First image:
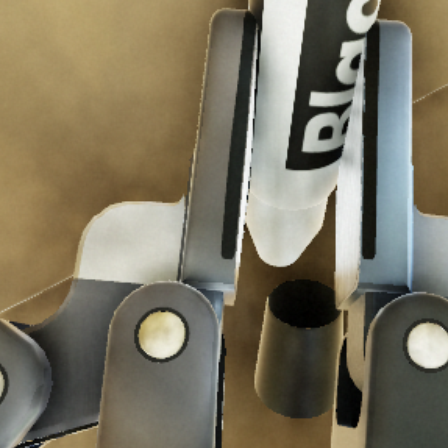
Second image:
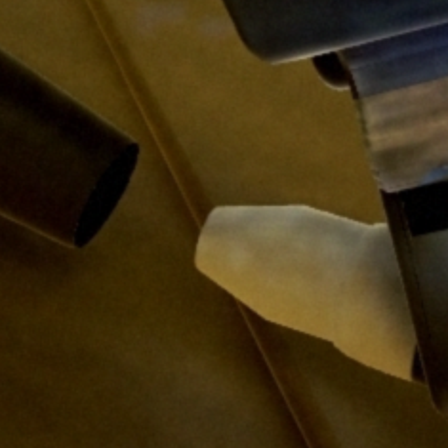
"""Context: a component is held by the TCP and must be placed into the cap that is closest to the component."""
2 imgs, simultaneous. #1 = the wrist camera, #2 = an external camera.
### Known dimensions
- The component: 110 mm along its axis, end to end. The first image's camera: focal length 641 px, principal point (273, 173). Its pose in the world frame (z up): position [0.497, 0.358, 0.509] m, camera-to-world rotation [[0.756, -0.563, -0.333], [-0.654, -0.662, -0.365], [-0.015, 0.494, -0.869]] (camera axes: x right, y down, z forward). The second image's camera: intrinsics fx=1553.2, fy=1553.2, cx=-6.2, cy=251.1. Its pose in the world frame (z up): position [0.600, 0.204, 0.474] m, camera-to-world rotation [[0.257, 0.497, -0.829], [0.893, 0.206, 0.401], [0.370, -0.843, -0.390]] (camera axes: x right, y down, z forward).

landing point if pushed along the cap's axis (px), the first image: (275, 301)
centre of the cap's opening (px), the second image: (104, 194)
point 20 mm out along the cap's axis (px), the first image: (311, 220)
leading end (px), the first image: (278, 249)
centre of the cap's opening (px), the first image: (304, 303)
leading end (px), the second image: (208, 238)
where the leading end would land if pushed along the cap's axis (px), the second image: (120, 187)
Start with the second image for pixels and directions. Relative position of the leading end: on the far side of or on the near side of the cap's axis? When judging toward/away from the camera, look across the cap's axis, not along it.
far side
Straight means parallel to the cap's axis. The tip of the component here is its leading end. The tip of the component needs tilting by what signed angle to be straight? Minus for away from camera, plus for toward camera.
+7°
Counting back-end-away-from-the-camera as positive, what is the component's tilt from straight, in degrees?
-7 degrees
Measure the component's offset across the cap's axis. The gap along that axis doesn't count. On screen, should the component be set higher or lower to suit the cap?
lower
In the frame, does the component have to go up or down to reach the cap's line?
It has to go down in the frame.
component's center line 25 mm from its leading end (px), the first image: (292, 151)
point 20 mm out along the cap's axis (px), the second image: (247, 277)
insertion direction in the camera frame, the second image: [-0.82, -0.50, 0.27]
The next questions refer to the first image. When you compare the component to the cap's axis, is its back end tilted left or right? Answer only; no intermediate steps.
right
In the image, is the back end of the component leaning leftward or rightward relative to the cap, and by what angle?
Rightward, 4°
